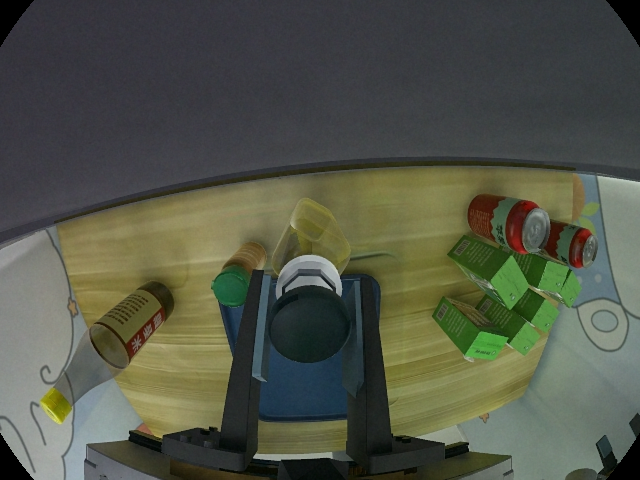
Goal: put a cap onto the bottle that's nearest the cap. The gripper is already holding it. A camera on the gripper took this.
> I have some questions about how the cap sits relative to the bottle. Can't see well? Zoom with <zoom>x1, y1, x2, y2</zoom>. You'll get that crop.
<zoom>240, 220, 380, 360</zoom>
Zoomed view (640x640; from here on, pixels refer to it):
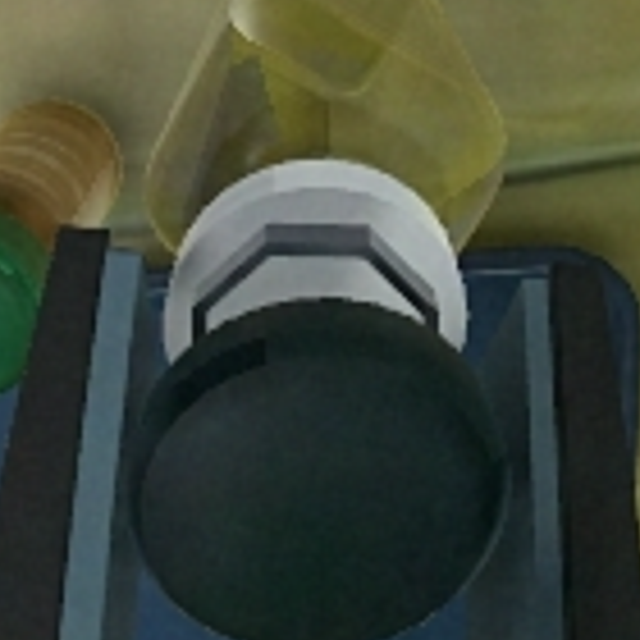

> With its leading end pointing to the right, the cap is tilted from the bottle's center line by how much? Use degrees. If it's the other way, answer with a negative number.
-1

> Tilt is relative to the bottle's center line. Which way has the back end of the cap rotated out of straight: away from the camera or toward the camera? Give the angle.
Toward the camera, 5°

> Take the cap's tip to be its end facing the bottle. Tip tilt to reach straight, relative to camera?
5° toward the camera.

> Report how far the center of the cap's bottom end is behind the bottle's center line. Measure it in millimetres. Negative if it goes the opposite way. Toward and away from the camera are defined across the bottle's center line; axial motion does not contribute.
0.0
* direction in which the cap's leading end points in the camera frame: [-0.06, -0.17, 0.98]
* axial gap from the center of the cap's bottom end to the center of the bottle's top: 20.5 mm
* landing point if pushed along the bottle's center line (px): (315, 356)
